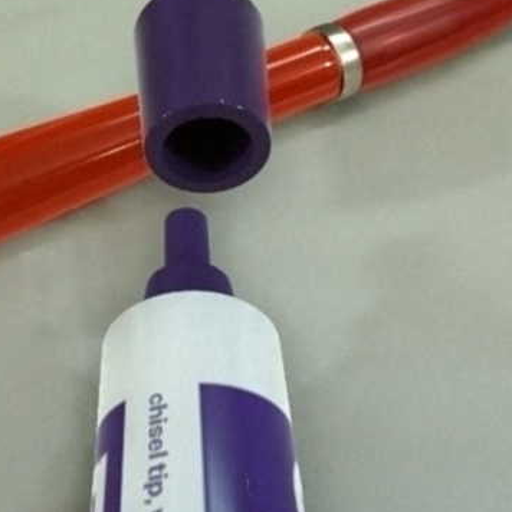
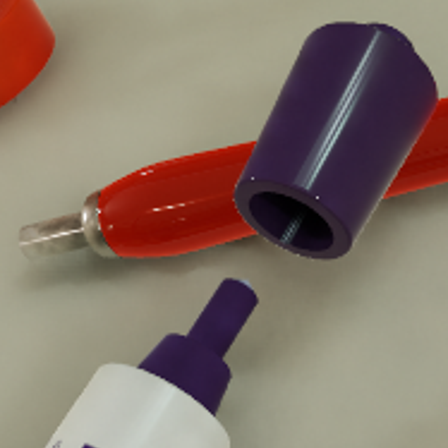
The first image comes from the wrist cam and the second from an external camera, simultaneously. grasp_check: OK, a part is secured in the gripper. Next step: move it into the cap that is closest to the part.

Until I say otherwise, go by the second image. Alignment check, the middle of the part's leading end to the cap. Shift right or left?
Right
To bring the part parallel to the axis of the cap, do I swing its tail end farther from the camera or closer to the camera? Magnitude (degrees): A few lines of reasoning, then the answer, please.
If it were straight, the part would be seen about 67° from end-on
It's seen about 62° from end-on
Its tail end leans 67 - 62 = 5° closer to the camera, so its leading end points farther from the camera
Answer: Farther, 5°
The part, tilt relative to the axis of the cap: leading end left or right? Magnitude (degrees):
Right, 4°
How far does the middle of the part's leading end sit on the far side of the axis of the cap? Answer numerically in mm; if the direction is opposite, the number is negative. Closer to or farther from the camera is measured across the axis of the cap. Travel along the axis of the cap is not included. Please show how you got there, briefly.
The second image: leading end at [247, 279], cap at [290, 222]
The first image: leading end at [185, 211], cap at [207, 151]
Let g be the gap along the axis, d the offset away from the second image's camera, and s the offset to the right in the second image
s ≈ -1.3 mm
In the second image it looks 8.4 mm out along the axis: 0.89 g + 0.46 d = 8.4
In the first image it looks -3.1 mm across the axis (right is positive): -0.63 d + 0.78 s = -3.1
Solving: g = 7.7 mm, d = 3.3 mm
Answer: 3.3
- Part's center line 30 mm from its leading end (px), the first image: [195, 454]
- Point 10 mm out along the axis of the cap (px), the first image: [212, 214]
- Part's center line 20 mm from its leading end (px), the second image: [160, 415]
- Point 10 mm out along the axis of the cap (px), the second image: [254, 290]
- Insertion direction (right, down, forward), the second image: [0.44, -0.82, 0.36]
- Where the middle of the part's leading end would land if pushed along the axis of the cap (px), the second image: [275, 228]
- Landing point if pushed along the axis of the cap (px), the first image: [183, 164]
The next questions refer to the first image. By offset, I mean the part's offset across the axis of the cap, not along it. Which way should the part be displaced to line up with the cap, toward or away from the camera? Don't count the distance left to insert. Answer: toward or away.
toward
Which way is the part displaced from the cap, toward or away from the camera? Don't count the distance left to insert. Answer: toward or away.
away
